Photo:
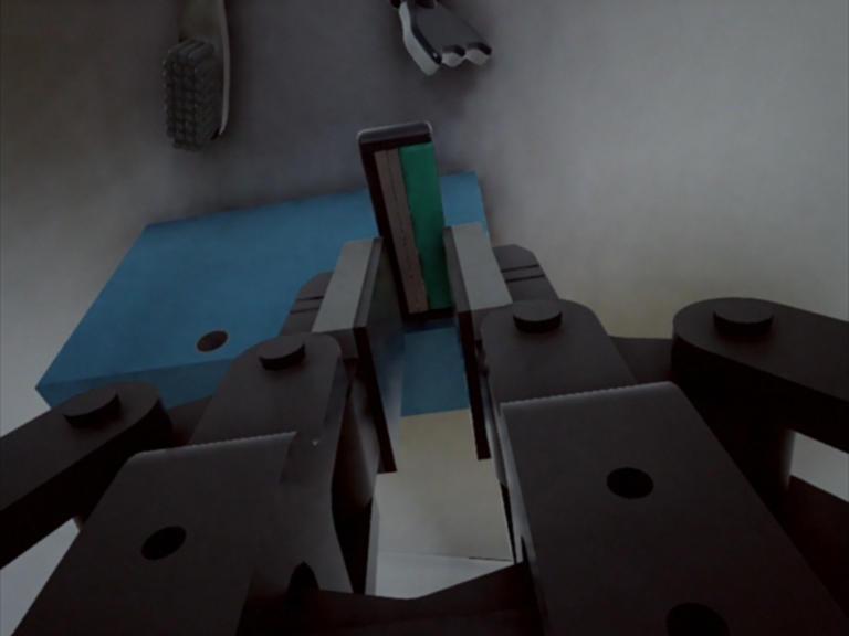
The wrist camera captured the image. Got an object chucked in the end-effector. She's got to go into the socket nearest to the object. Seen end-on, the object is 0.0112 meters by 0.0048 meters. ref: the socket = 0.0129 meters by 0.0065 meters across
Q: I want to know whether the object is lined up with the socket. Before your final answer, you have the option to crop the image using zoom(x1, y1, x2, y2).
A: zoom(300, 110, 570, 380)
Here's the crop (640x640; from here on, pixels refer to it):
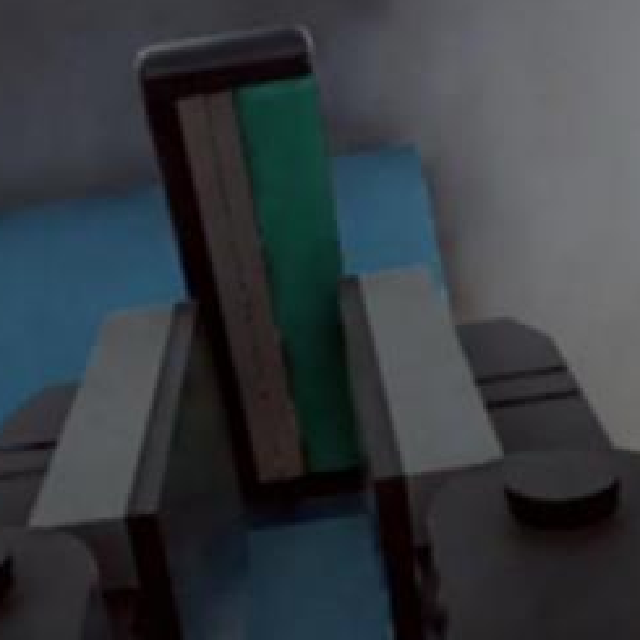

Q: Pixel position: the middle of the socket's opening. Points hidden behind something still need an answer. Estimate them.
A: [333, 470]

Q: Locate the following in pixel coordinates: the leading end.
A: [303, 477]

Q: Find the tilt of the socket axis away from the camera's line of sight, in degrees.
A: 52 deg

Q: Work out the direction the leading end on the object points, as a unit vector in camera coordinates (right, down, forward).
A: [0.14, 0.69, 0.71]

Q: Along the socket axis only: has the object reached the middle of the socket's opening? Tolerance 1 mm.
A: yes

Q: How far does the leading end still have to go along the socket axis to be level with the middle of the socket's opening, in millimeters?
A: 1 mm

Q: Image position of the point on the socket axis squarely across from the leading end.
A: [331, 461]

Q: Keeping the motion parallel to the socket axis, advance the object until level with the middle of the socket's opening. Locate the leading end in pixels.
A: [305, 486]

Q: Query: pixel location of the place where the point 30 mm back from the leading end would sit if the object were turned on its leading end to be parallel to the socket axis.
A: [232, 138]

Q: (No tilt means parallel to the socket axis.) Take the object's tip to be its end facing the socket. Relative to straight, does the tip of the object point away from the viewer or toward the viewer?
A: away

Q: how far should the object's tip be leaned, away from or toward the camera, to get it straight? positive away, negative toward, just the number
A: -7°

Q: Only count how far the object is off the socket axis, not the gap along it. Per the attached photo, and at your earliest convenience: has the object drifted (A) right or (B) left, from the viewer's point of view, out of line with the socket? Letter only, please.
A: B

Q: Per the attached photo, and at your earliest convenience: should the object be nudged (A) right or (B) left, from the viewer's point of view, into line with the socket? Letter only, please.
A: A

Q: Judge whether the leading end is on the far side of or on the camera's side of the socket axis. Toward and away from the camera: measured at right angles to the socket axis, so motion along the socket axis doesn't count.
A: camera's side

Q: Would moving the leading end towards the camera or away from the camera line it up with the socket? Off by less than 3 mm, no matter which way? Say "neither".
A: neither

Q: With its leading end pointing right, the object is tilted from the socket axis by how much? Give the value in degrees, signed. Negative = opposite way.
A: -1

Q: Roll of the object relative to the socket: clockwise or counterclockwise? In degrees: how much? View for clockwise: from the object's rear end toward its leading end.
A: counterclockwise, 1 deg
